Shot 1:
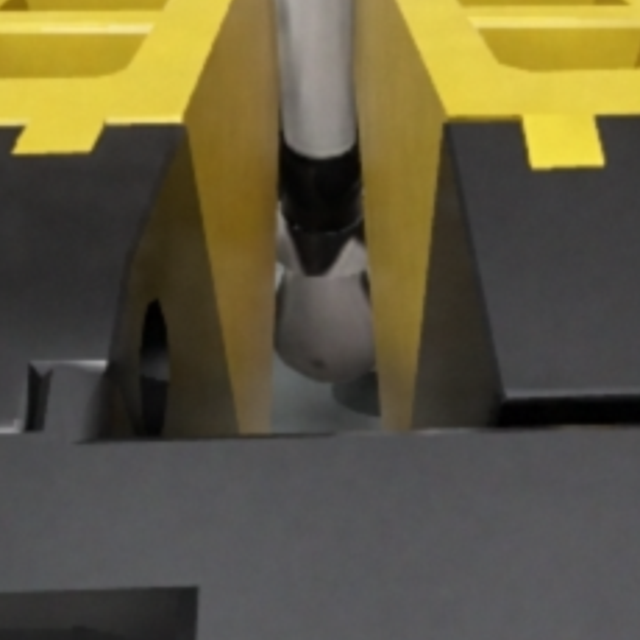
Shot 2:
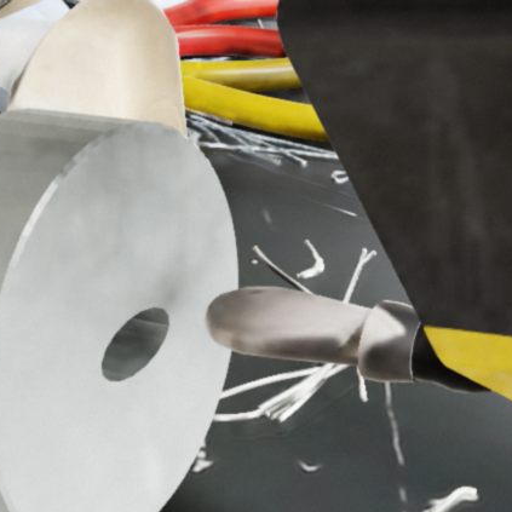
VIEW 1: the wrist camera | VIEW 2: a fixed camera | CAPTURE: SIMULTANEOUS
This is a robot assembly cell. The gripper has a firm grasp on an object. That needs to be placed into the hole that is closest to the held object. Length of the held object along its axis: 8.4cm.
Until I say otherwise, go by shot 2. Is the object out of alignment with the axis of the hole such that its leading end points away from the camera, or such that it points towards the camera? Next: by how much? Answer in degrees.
0°

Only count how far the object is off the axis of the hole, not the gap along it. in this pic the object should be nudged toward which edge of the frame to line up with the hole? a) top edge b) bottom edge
b

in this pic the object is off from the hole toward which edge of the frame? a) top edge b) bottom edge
a

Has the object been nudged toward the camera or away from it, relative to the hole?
Away from it

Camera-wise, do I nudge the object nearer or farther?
nearer
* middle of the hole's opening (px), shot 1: (389, 394)
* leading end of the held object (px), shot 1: (329, 374)
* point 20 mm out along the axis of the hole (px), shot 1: (395, 310)
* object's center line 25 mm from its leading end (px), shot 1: (327, 259)
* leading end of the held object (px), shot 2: (211, 311)
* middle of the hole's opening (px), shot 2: (137, 343)
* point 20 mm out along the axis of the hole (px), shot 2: (252, 369)
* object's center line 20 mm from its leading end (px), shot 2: (329, 331)
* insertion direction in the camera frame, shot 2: [-0.89, -0.19, 0.41]
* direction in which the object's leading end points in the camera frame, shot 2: [-0.90, -0.17, 0.41]
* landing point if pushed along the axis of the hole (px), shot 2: (167, 302)
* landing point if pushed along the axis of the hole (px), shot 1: (329, 405)

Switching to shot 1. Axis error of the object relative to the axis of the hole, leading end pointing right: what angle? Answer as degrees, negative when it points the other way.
0
